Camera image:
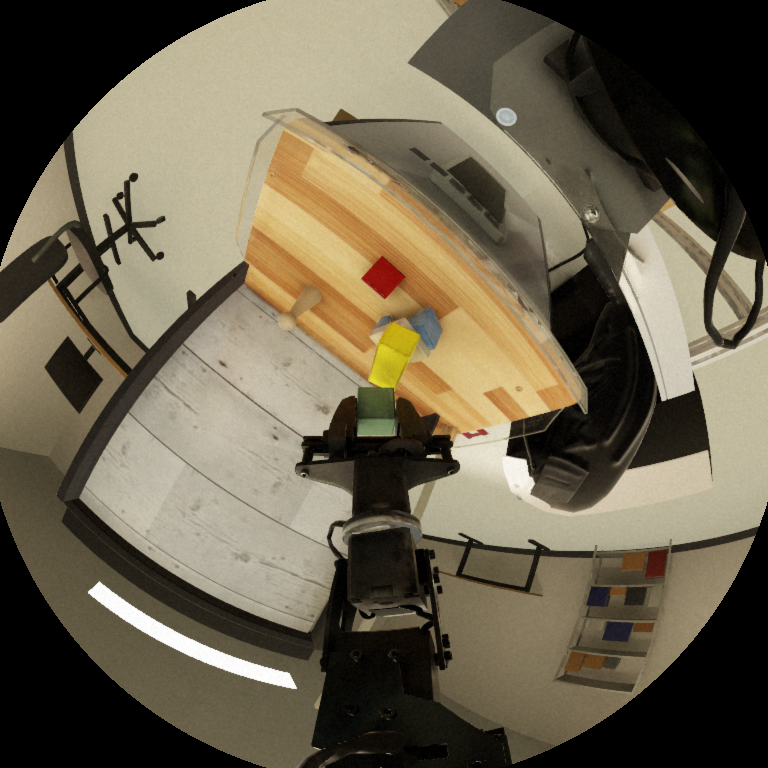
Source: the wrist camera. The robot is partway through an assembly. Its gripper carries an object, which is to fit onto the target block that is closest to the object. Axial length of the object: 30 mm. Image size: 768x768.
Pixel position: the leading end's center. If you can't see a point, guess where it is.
[375, 396]
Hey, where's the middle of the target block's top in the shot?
[386, 371]
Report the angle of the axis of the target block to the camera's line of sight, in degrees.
56°
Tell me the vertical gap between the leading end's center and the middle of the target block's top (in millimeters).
23.6 mm
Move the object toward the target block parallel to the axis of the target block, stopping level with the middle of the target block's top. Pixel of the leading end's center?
[386, 376]
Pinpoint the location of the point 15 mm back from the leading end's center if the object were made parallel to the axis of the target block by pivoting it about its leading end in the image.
[367, 410]
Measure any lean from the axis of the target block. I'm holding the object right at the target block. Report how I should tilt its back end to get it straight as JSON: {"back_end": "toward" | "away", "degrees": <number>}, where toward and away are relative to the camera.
{"back_end": "away", "degrees": 9}
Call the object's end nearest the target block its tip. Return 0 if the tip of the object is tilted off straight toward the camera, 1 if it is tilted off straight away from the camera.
1
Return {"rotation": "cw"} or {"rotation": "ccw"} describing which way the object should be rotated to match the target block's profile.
{"rotation": "cw"}
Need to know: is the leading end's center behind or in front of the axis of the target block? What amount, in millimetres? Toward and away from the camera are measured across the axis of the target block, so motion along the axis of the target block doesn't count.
behind, 7.1 mm
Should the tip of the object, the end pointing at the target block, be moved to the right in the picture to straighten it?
Yes
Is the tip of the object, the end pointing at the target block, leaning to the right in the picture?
No
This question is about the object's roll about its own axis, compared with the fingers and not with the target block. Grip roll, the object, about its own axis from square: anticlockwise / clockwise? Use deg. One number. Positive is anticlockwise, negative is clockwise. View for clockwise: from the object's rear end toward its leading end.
-1
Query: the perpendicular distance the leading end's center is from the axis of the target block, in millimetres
7.4 mm
